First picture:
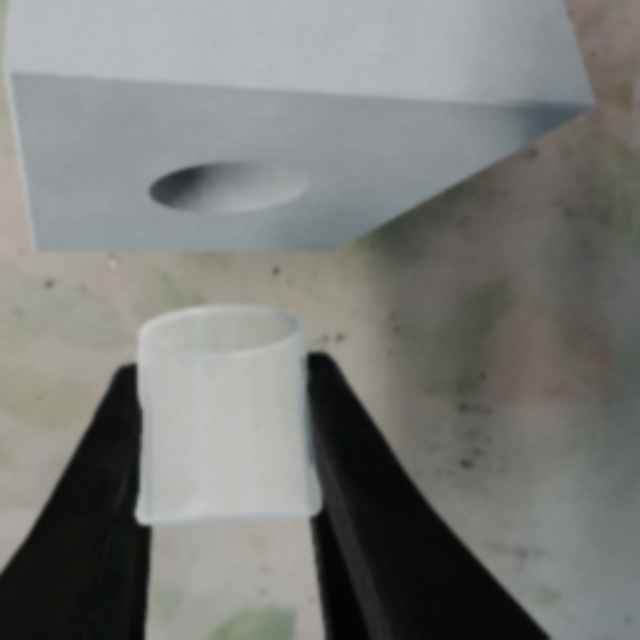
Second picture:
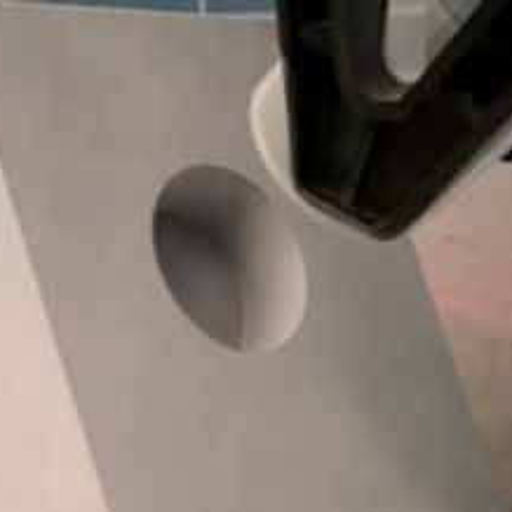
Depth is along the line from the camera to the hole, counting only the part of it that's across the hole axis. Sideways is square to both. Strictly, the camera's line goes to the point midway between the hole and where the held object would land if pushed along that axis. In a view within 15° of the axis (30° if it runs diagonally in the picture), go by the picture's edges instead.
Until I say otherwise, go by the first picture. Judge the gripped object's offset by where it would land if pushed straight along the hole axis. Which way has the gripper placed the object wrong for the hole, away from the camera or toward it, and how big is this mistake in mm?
Toward the camera, 3.7 mm.
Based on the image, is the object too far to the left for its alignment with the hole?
Yes
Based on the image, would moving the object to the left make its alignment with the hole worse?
Yes
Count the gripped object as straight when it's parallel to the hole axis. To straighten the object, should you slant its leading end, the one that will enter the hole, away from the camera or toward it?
toward
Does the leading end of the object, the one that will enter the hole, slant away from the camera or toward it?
away
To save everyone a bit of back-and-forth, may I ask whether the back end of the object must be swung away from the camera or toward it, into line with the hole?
Away
